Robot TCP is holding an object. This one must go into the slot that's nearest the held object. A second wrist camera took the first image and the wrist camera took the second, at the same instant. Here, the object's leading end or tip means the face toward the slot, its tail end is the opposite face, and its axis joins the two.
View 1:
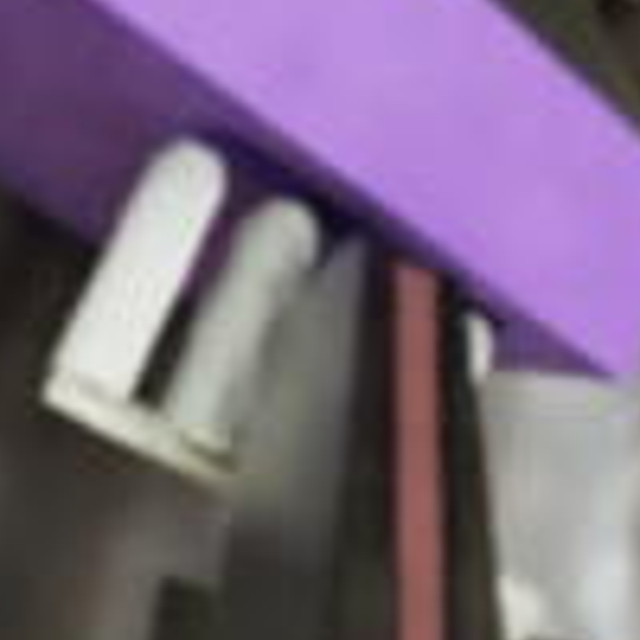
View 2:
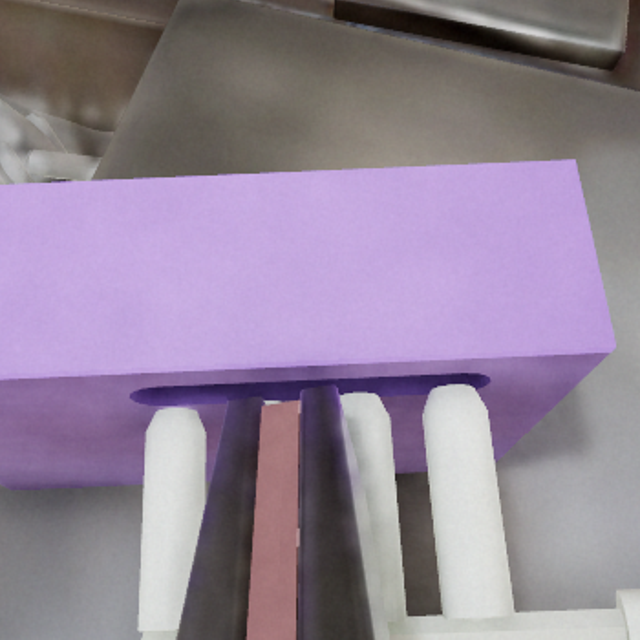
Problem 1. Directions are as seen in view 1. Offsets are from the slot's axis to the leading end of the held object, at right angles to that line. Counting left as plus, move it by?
-2.0 mm
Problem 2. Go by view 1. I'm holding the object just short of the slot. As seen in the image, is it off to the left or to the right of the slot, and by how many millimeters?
To the left, 2.0 mm
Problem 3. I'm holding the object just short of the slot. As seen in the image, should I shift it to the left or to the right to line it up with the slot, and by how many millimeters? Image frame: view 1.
To the right, 2.0 mm
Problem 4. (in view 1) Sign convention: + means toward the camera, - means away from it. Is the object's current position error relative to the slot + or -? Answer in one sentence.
The error is -.
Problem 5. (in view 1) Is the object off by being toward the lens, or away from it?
Away from the lens, 3.1 mm.
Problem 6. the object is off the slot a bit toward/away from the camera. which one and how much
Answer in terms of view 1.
away, 3.1 mm
